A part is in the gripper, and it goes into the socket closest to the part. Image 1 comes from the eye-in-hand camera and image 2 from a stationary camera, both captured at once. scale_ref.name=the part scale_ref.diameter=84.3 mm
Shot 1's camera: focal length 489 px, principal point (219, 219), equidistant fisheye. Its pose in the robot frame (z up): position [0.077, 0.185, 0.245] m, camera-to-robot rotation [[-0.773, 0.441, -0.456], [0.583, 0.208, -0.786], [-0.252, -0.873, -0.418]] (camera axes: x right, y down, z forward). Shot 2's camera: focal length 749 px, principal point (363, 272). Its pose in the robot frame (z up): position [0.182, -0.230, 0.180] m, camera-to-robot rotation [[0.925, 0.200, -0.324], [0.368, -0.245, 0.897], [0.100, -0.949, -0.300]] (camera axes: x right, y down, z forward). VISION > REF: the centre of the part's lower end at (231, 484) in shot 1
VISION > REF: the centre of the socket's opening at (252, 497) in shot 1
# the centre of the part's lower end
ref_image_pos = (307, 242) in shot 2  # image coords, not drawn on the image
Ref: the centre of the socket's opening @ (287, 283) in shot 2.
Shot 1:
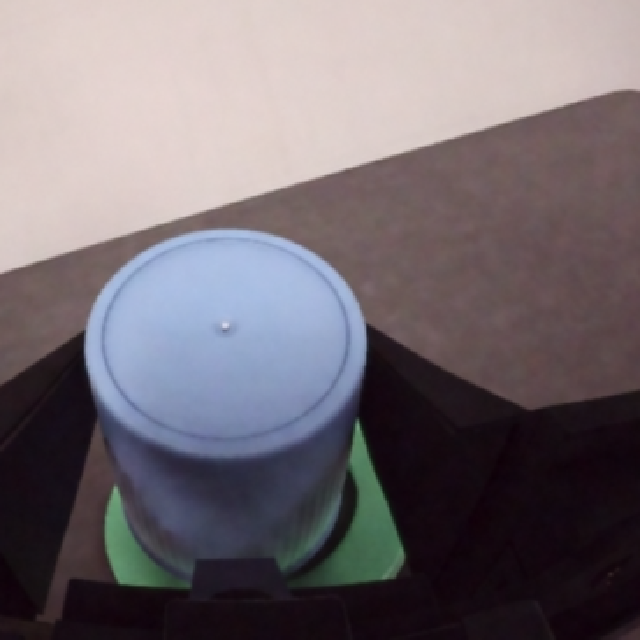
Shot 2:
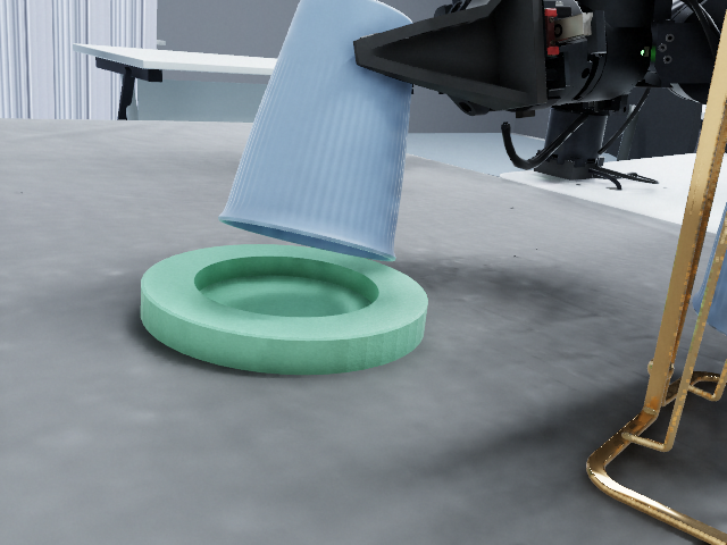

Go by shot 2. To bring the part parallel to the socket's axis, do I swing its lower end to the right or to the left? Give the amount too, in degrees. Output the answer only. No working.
right, 8 deg
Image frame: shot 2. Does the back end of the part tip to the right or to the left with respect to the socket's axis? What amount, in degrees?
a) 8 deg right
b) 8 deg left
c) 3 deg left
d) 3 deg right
a
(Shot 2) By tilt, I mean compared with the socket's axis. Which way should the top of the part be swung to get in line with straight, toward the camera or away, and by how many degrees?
Toward the camera, 19°
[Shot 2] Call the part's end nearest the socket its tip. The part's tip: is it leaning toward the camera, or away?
toward
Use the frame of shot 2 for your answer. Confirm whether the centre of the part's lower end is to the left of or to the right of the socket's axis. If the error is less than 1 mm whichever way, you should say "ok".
right
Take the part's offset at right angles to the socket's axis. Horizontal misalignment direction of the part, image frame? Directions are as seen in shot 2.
right
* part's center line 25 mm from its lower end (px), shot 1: (230, 463)
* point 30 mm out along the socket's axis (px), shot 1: (236, 458)
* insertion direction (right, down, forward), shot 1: [0.25, 0.87, 0.42]
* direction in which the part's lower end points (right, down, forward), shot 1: [0.03, 0.75, 0.66]
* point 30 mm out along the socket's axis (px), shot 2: (292, 222)
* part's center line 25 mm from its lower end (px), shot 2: (318, 189)
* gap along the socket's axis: 21.2 mm
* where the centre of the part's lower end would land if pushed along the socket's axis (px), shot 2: (303, 285)
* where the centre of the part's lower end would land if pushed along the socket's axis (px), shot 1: (243, 510)
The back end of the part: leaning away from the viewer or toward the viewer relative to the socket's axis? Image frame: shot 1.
toward
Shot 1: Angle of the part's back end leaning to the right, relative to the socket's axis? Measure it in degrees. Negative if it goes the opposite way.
7
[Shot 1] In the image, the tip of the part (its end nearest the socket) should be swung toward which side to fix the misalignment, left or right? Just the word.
right
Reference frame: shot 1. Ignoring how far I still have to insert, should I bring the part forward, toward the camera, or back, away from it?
I should bring it back.
